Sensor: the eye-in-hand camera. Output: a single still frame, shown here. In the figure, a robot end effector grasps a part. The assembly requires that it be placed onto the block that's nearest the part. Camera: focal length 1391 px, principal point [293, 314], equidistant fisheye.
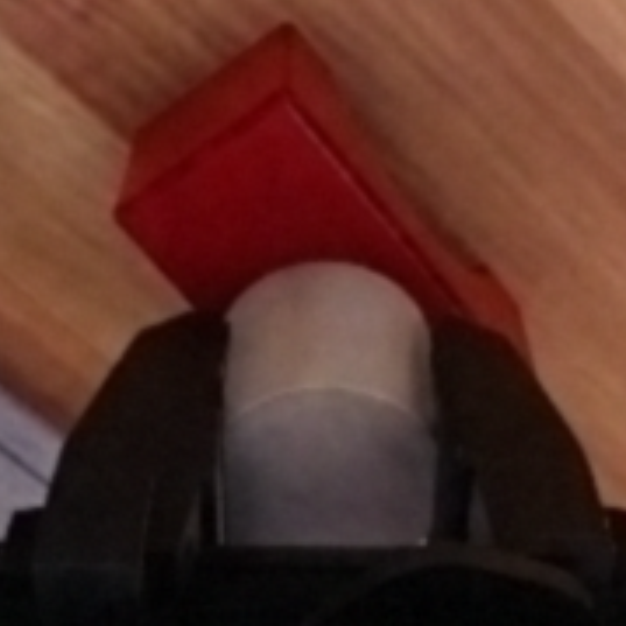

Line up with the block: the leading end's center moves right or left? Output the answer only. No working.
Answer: Right
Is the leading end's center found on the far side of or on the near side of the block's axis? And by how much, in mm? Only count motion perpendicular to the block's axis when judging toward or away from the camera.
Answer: 3 mm to the far side
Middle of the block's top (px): [337, 319]
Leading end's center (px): [324, 354]
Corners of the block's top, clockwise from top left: [105, 218], [286, 86], [550, 411], [379, 514]
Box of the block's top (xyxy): [105, 86, 550, 514]
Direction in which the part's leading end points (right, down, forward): [0.02, -0.51, 0.86]
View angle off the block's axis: 30.2°
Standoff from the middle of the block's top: 3 mm
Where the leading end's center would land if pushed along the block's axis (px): [324, 341]
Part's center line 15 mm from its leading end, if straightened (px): [325, 417]
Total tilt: 1.0°
